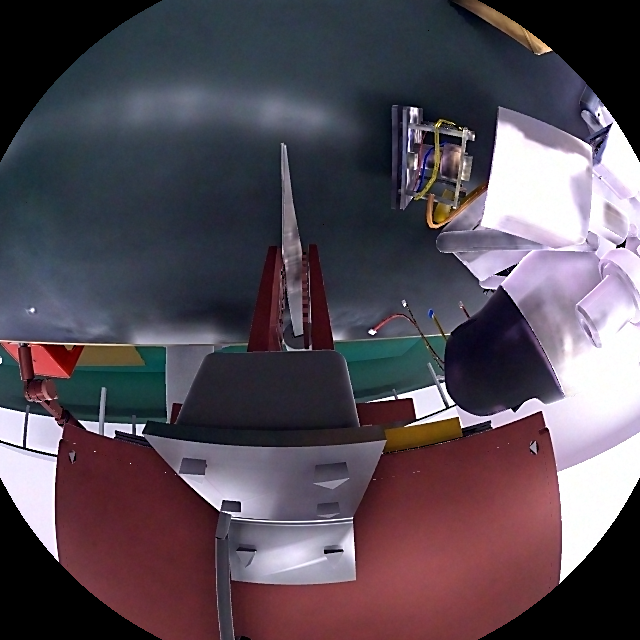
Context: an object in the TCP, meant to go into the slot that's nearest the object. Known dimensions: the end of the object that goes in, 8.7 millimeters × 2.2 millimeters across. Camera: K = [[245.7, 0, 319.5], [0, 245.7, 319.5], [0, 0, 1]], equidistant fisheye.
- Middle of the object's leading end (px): [300, 333]
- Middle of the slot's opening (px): [299, 334]
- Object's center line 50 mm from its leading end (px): [296, 288]
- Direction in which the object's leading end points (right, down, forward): [-0.03, 0.51, 0.86]
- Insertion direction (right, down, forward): [0.05, 0.54, 0.84]
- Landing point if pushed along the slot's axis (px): [300, 334]
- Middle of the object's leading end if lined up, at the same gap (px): [299, 333]
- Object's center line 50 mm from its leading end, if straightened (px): [289, 285]
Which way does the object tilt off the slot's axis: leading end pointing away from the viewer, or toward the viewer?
Away
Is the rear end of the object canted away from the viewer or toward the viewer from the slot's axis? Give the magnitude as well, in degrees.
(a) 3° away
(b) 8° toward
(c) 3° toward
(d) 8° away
c
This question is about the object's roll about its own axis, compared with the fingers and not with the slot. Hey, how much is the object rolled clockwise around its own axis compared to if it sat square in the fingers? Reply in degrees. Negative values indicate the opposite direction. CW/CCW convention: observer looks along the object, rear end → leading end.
-19
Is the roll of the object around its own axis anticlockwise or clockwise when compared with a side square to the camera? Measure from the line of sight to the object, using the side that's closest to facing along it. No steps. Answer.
Anticlockwise
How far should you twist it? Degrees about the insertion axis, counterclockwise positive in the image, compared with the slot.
-11
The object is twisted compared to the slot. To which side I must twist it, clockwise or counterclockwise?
Clockwise
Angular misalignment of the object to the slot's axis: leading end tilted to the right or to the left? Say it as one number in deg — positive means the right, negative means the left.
-4
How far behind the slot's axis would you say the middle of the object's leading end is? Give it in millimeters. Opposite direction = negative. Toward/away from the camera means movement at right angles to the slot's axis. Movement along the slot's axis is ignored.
-0.2
